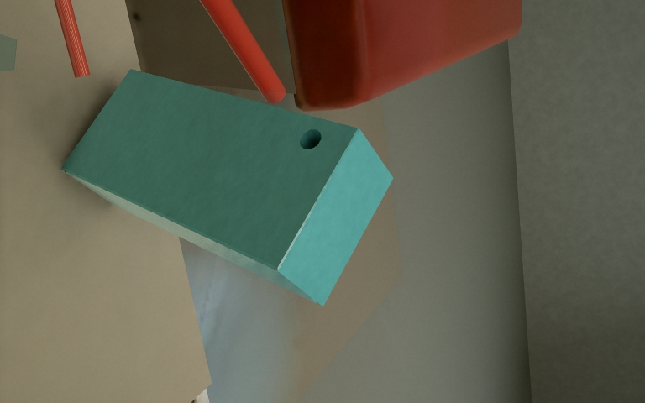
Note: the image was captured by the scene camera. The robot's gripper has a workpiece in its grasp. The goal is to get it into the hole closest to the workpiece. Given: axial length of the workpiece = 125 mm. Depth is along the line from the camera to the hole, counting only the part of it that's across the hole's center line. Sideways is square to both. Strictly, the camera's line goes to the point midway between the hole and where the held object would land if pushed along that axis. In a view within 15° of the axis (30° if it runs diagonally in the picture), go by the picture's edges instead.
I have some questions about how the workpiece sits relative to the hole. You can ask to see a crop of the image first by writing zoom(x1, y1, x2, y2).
zoom(190, 0, 380, 190)
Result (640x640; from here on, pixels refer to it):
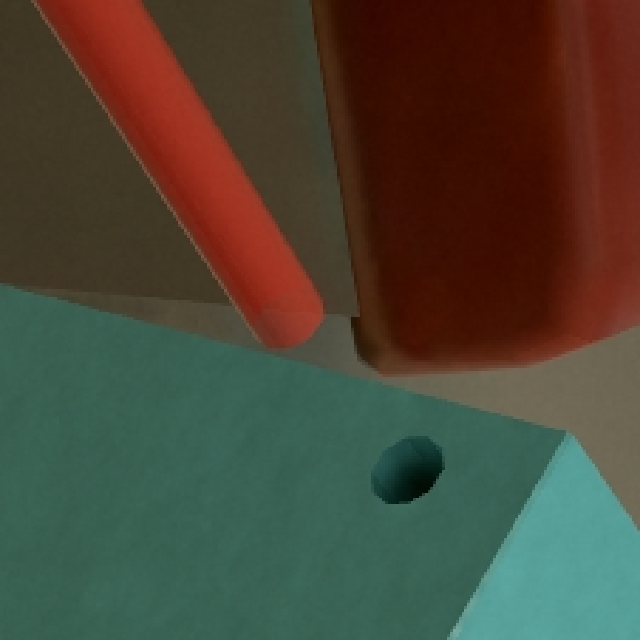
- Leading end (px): x=289, y=319
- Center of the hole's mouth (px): x=407, y=470
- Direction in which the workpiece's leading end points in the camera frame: [0.34, 0.49, 0.80]
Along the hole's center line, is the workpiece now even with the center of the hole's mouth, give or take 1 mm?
No
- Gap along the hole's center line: 27.0 mm
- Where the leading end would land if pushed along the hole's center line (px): x=447, y=514
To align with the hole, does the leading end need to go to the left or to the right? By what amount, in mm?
Left, 0.3 mm
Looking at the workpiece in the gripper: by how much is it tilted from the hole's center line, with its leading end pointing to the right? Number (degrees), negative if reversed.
-4.9
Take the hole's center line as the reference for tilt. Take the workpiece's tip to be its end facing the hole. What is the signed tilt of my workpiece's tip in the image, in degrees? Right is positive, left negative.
-4.9°
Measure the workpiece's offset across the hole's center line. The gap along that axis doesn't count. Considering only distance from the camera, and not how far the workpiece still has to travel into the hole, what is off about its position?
It is too close to the camera
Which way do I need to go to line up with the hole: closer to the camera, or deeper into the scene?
Deeper into the scene.
